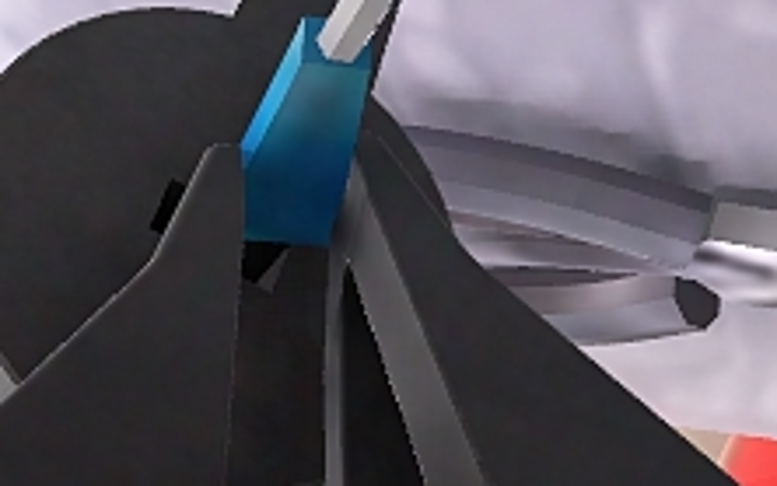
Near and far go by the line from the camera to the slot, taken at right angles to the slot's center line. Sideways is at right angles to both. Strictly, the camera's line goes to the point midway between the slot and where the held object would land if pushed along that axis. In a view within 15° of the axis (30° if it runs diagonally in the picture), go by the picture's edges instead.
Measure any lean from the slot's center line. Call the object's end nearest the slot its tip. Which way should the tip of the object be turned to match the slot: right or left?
Left

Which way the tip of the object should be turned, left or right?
It should be turned to the left.

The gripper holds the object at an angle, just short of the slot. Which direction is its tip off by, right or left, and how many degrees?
Right, 8.4 degrees

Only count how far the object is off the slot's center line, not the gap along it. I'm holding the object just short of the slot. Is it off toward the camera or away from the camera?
It's off toward the camera.

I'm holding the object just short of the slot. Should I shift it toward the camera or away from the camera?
I should shift it away from the camera.

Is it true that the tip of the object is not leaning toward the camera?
Yes

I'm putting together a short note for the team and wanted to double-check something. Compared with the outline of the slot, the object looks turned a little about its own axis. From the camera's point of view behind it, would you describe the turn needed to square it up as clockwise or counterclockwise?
Clockwise

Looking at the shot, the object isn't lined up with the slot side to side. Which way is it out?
Right

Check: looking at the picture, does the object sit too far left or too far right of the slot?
Too far right

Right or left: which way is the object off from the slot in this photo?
It's off to the right.
